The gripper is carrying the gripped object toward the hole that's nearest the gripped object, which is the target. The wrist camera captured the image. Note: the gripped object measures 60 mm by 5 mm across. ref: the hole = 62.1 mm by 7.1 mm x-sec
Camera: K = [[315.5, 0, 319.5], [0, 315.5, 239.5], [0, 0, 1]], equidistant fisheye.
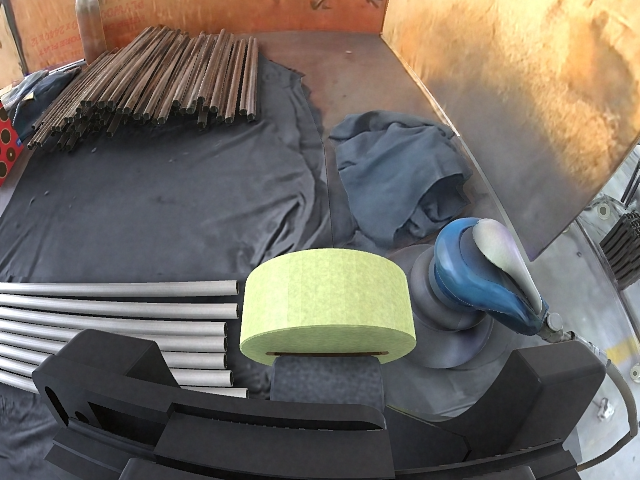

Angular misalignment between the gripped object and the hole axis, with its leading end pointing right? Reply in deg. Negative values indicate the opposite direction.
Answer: 1
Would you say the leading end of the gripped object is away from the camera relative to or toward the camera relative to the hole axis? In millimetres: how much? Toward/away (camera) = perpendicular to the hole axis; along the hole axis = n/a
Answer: Can't tell exactly from this view: probably between 4.0 mm toward and 6.0 mm away. A closer look or another angle would help.
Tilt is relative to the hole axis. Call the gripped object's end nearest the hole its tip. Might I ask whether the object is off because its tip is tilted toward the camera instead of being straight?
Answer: No
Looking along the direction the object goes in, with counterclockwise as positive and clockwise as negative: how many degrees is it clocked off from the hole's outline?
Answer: 3°
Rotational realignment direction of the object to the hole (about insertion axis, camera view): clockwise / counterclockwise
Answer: clockwise
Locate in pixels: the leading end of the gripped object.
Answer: (327, 355)
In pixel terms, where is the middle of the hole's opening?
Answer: (328, 354)
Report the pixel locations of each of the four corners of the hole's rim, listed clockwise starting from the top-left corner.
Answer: (272, 352), (384, 351), (381, 354), (273, 355)
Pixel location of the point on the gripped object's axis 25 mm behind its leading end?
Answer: (327, 398)
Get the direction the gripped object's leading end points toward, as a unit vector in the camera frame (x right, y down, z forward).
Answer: [0.00, -0.74, 0.67]
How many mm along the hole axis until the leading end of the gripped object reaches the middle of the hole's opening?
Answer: 0.5 mm
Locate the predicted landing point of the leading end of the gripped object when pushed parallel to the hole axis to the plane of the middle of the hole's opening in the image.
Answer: (327, 354)
